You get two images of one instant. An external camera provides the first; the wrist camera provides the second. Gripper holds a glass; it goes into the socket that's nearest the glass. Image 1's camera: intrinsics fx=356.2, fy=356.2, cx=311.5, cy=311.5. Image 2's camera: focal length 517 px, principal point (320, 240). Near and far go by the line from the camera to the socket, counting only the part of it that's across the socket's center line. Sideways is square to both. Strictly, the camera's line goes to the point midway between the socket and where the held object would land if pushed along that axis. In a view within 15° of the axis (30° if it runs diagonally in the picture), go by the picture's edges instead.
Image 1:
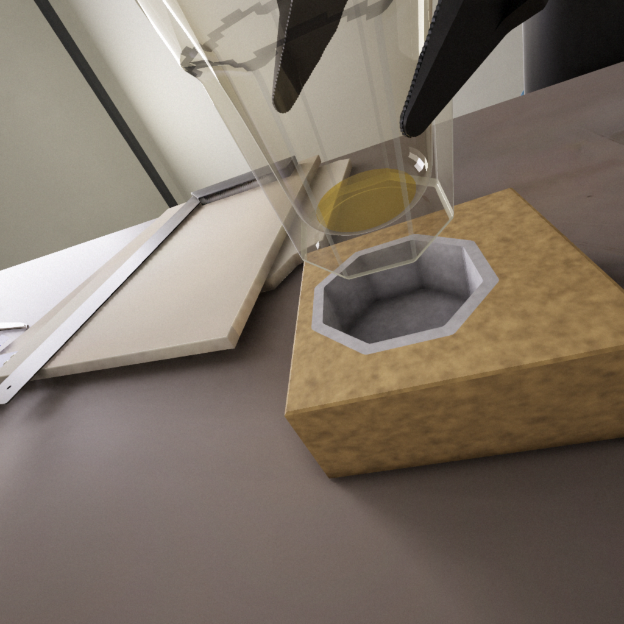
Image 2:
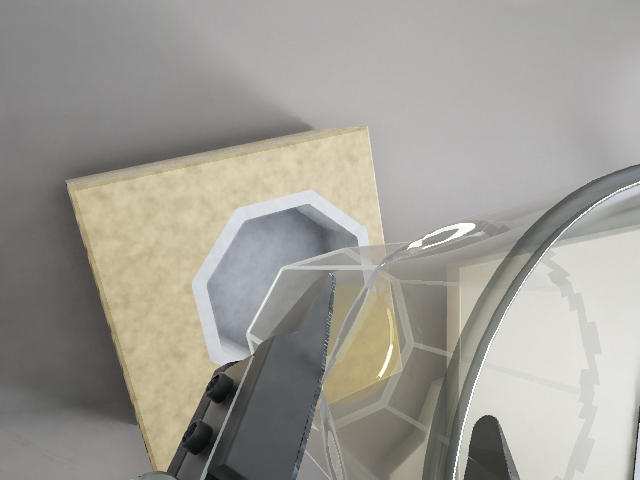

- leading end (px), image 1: (371, 223)
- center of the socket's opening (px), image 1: (393, 284)
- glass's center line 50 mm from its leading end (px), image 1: (335, 96)
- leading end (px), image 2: (333, 338)
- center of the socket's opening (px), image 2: (293, 291)
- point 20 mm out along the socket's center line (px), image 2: (316, 305)
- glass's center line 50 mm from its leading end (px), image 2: (413, 368)
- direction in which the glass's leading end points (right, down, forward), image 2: [-0.40, 0.01, 0.92]
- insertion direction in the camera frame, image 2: [-0.46, -0.16, 0.87]
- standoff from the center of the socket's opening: 23.7 mm
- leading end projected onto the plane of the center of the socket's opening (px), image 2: (303, 318)
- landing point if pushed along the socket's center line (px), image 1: (385, 270)

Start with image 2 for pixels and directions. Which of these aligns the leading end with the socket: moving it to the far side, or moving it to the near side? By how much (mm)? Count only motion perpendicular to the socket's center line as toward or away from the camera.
near side, 10.6 mm

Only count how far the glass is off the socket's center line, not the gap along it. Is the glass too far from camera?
Yes

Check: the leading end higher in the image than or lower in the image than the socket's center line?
lower

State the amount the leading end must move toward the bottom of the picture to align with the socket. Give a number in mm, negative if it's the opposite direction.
-6.7

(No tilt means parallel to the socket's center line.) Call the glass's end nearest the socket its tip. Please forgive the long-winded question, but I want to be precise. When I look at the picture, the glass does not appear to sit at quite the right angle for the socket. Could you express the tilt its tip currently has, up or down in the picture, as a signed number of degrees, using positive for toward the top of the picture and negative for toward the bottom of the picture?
-6°

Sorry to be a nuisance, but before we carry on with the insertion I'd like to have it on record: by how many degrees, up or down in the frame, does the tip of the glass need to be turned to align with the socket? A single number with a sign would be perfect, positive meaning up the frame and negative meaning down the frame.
+6°

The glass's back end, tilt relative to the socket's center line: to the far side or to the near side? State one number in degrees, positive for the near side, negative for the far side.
9
